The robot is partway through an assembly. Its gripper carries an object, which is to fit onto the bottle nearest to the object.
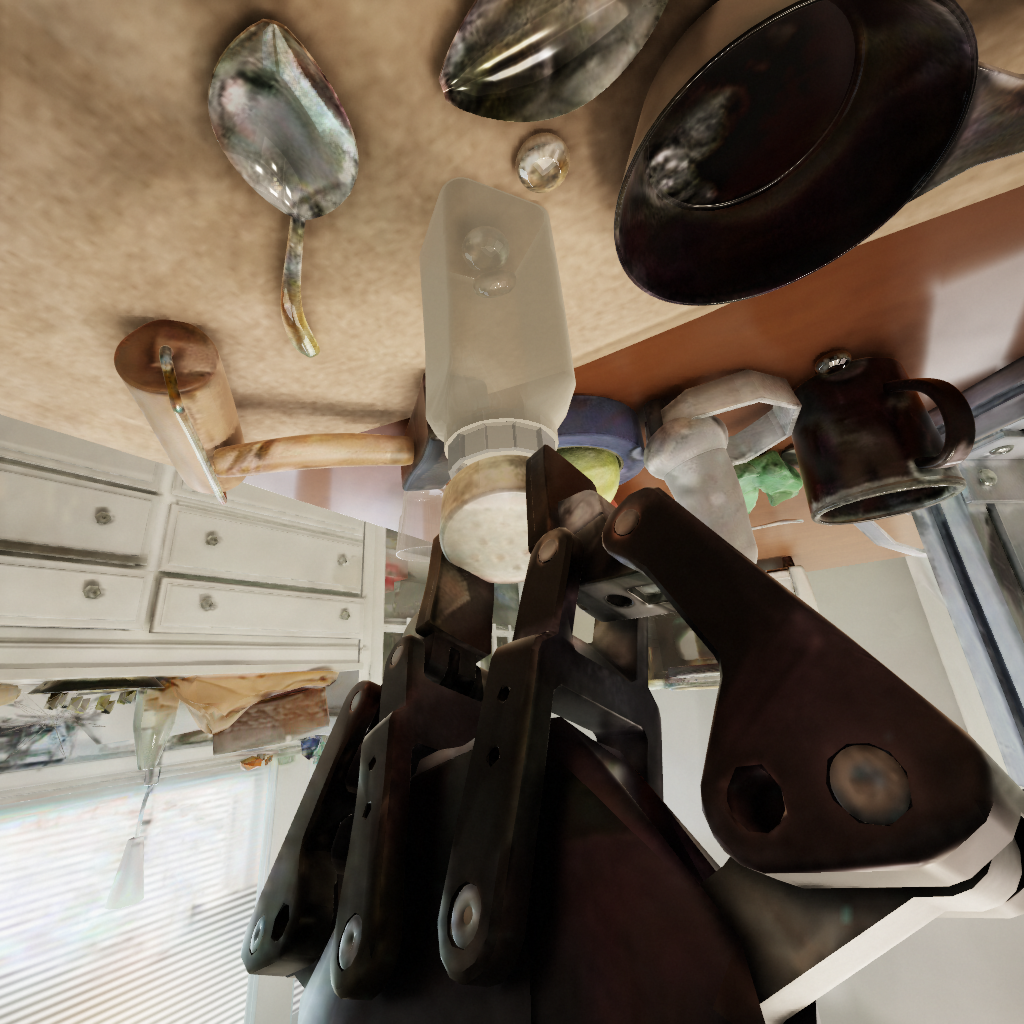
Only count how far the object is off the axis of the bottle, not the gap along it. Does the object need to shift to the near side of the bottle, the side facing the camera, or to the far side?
far
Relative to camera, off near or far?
Near
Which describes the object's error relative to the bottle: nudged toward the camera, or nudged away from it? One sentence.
It's nudged toward the camera.
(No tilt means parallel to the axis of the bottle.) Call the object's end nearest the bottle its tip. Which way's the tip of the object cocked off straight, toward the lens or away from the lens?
Away
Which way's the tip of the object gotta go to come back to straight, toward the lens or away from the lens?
Toward
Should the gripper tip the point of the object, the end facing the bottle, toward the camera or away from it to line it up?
Toward the camera
